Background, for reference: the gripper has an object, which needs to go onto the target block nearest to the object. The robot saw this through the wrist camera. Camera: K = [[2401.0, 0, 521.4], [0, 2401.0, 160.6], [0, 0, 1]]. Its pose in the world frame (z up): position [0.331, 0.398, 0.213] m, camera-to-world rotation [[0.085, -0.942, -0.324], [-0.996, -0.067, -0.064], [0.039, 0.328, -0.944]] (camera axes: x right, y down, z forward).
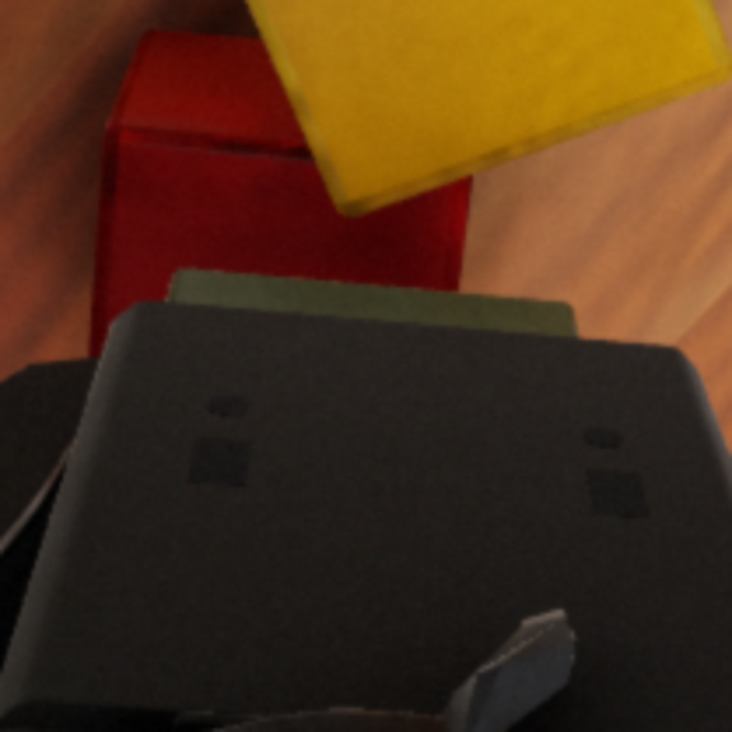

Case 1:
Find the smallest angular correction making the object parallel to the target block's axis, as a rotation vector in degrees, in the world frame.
[0, 0, 0]
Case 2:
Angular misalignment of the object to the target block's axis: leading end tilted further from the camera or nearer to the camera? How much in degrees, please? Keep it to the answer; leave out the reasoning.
0 degrees
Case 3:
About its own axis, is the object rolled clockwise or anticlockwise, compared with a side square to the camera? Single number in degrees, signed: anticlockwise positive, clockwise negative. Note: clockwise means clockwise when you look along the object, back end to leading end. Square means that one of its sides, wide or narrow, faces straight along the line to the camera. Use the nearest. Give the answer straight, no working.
-3
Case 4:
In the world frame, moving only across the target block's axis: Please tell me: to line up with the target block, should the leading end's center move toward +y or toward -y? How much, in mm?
7.6 mm +y
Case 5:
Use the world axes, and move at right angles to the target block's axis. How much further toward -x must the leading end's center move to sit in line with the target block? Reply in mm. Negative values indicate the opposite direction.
-2.2
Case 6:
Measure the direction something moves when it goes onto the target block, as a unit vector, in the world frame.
[0.00, 0.00, -1.00]
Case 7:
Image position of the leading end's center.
(358,464)
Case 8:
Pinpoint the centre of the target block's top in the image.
(273,313)
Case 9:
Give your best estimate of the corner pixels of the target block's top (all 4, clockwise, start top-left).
(101,125), (475,163), (436,490), (79,457)
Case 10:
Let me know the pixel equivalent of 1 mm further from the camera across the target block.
11.2
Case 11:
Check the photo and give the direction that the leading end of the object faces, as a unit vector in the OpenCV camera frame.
[-0.04, -0.33, 0.94]
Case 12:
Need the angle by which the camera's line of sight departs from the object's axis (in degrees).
27
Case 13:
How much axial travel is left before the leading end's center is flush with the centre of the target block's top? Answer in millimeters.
22.3 mm
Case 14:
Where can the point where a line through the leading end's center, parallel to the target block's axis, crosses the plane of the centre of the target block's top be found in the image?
(364,343)
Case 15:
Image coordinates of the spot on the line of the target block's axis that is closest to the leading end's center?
(256,431)
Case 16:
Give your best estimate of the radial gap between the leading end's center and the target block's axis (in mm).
7.9
